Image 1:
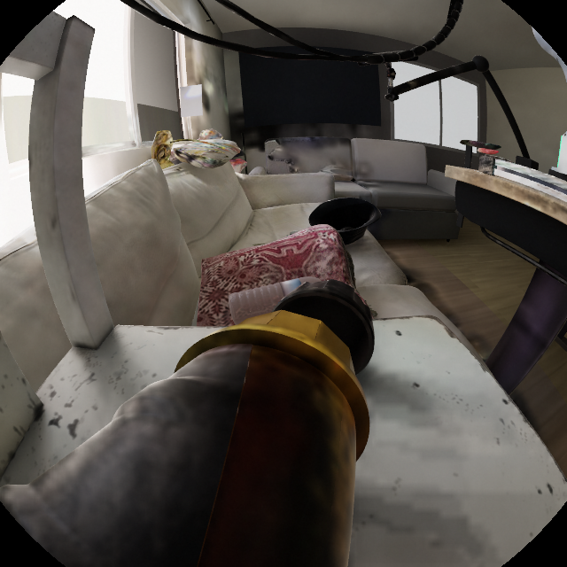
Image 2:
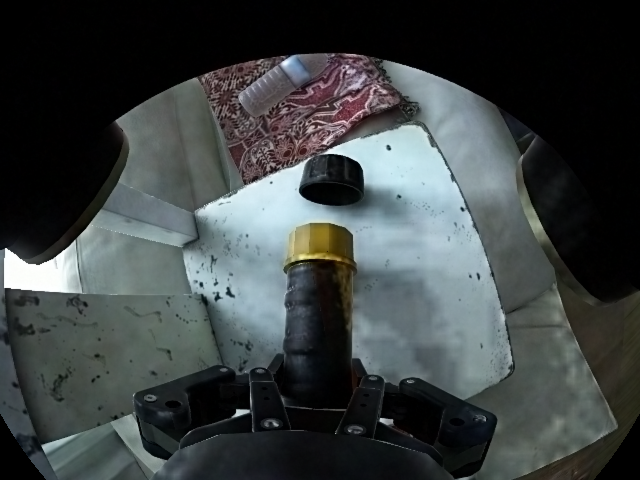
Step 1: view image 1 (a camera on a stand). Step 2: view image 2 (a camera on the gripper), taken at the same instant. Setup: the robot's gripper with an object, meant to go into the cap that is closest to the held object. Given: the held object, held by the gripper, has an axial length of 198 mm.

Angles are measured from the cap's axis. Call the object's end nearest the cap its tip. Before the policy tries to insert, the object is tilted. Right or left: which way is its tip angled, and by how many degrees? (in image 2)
Left, 4 degrees
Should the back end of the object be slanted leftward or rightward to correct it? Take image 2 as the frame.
It should be slanted leftward.
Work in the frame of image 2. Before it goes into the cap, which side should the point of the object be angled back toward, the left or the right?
It should be angled back toward the right.
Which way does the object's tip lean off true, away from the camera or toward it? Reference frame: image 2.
Away
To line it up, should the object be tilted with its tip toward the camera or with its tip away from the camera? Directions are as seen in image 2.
Tilt it 14° with its tip toward the camera.
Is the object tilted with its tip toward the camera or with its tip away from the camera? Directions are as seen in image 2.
It's tilted 14° with its tip away from the camera.
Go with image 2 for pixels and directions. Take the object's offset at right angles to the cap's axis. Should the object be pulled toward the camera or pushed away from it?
pushed
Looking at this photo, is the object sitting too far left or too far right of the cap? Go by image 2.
It's sitting too far left.
